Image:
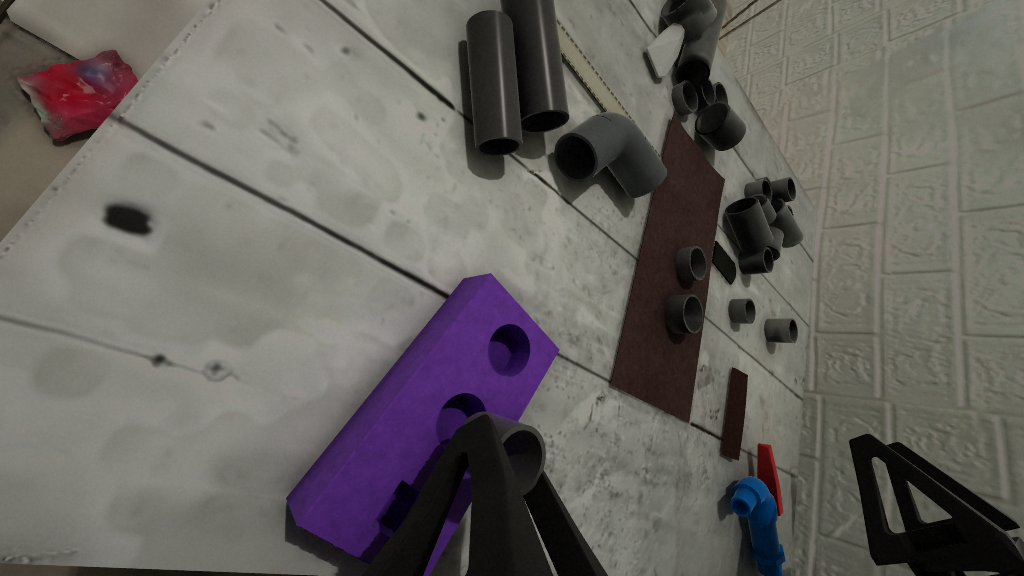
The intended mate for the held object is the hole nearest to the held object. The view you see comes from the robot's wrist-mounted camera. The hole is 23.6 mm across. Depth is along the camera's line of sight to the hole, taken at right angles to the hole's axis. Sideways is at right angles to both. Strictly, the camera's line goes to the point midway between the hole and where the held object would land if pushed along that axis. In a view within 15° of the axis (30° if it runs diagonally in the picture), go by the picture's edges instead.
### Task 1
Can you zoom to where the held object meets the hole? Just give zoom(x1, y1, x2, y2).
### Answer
zoom(420, 370, 550, 500)
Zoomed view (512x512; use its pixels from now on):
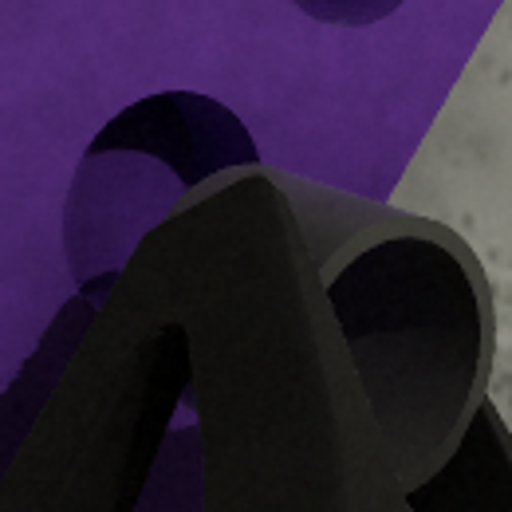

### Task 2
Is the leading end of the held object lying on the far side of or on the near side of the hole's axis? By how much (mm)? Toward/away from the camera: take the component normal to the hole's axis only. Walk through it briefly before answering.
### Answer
Leading end at (239, 286), hole at (167, 208)
Gap along the axis ≈ 13.1 mm
Pushed straight in, it lands at (171, 255)
Its miss has a component of 21.2 px to the far side
Scale that way ≈ 8.12 px/mm
Offset = 21.2 / 8.12 = 2.6 mm
Final answer: Far side, 2.6 mm

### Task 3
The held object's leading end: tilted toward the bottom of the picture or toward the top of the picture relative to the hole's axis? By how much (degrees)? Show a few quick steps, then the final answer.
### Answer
Leading end at (239, 286)
20 mm back along its center line: (365, 344)
If it were straight, that would be at (364, 342)
The difference has a component of 1.5 px toward the bottom of the picture
At about 12.54 px/mm, that's 1.5 / 12.54 = 0.1 mm
Its rear end leans asin(0.1 / 20) = 0° that way
Final answer: 0 degrees

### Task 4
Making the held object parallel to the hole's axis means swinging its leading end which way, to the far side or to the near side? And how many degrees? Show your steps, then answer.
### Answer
If it were straight, the held object would be seen about 36° from end-on
It's seen about 36° from end-on
Its rear end leans 36 - 36 = 0°
Final answer: 0 degrees
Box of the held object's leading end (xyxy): [133, 163, 335, 412]
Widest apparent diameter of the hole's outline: 243 px
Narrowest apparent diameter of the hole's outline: 192 px
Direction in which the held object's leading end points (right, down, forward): [-0.61, 0.07, 0.79]
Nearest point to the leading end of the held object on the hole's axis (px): (235, 235)
